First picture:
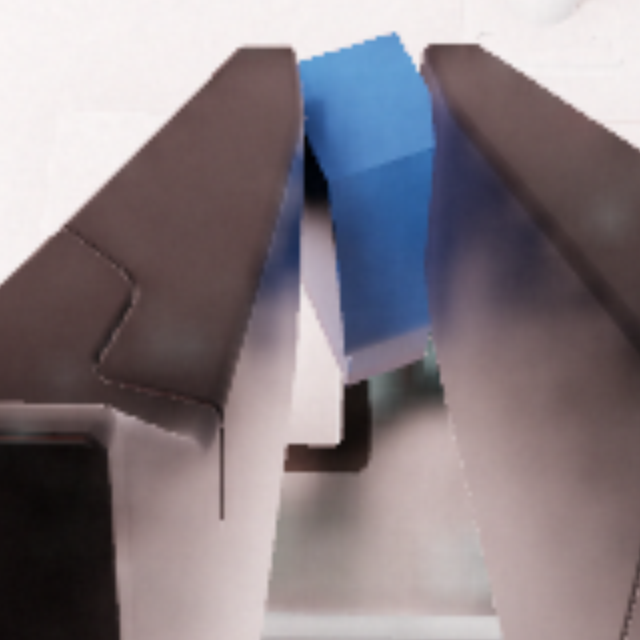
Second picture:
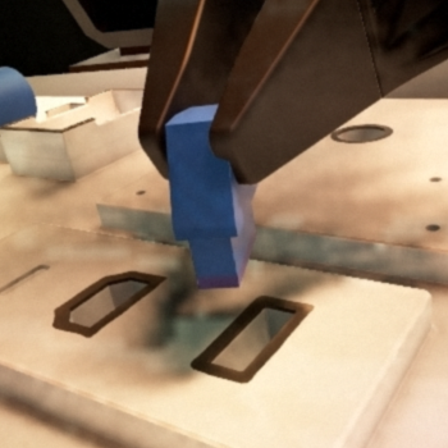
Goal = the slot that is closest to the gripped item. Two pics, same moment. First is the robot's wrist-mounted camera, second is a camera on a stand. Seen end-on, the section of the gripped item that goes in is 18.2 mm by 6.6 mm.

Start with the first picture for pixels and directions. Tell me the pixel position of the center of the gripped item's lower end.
(341, 276)

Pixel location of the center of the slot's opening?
(301, 344)

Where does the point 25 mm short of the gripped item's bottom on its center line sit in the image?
(363, 109)

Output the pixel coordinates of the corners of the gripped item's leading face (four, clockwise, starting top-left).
(263, 198), (337, 174), (424, 358), (346, 386)

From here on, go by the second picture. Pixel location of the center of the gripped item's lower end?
(230, 260)

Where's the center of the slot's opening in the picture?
(254, 335)

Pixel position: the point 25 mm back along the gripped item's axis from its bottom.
(203, 118)

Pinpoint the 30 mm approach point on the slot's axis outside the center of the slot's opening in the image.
(229, 178)

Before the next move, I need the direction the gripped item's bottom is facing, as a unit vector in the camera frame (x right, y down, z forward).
[0.14, 0.89, 0.44]

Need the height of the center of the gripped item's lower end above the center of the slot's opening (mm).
14.7 mm

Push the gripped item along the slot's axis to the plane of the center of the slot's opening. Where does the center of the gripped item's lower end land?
(242, 330)

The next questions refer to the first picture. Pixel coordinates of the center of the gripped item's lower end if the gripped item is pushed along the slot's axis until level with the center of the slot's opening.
(333, 348)

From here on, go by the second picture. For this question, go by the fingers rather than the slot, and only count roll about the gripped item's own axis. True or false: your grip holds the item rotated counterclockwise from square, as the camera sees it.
True

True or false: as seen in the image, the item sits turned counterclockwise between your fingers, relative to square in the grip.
True

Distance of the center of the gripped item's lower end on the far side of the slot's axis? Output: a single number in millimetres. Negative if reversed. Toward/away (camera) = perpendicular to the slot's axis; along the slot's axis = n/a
2.0

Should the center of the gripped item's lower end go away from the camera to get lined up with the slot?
no

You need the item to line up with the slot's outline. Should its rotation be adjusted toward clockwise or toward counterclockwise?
It should be adjusted toward clockwise.

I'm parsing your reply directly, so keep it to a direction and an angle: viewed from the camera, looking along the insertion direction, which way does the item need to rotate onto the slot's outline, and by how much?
clockwise 23°

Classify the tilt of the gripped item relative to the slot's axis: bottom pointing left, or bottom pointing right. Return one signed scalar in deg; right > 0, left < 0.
1
